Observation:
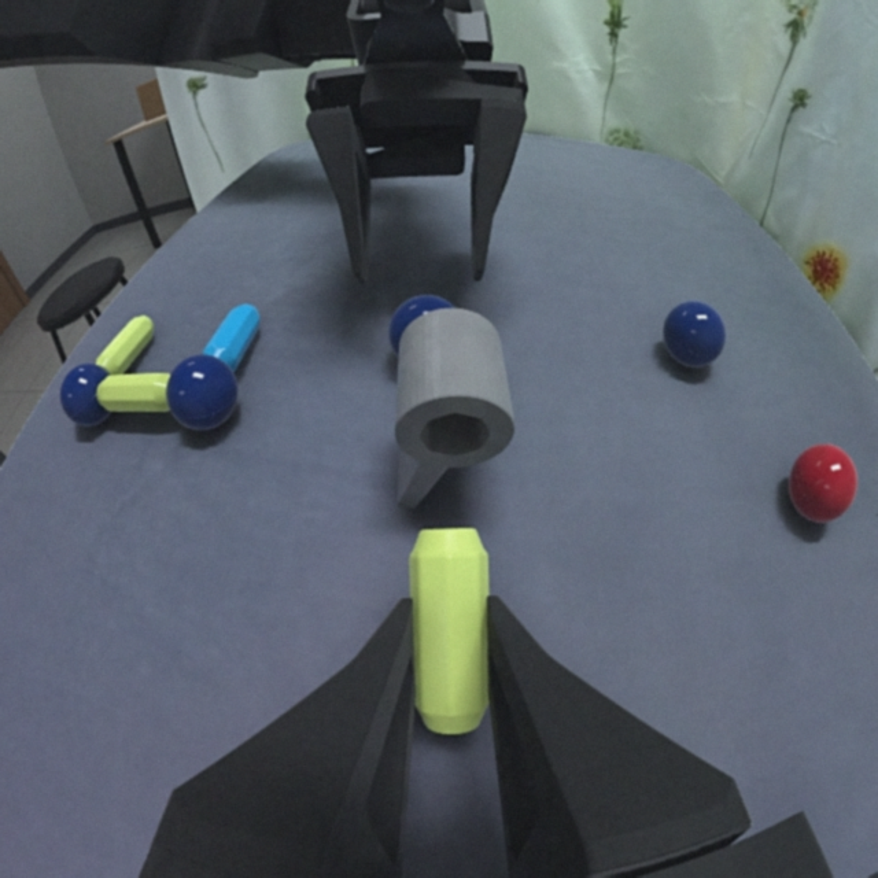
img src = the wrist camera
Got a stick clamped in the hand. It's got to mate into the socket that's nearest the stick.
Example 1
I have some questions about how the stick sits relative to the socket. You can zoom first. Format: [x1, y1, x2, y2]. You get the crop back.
[280, 340, 800, 860]
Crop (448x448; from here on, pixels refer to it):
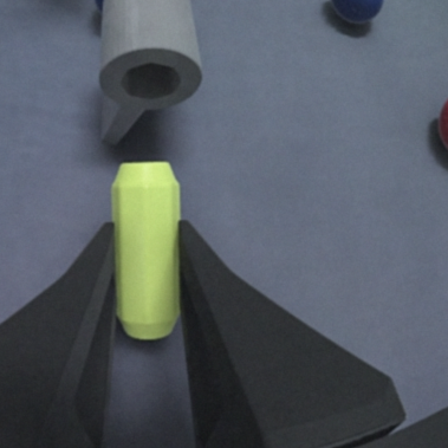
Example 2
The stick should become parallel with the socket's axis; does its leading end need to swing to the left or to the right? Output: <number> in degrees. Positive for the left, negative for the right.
1
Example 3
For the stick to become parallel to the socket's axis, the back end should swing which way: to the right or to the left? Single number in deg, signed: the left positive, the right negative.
-1
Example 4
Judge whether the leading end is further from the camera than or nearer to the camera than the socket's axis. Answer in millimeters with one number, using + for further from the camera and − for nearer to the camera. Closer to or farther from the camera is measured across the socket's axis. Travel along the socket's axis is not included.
0
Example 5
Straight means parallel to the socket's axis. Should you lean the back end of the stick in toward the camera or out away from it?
toward
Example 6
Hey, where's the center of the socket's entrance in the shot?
(150, 82)
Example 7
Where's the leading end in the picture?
(144, 162)
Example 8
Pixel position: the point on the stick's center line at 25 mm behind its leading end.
(146, 248)
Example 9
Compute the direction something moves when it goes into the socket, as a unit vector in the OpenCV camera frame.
[-0.02, -0.81, 0.59]
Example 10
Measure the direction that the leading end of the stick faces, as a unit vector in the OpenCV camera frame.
[-0.02, -0.97, 0.22]
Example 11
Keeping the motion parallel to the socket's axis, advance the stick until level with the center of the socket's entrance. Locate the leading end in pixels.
(141, 82)
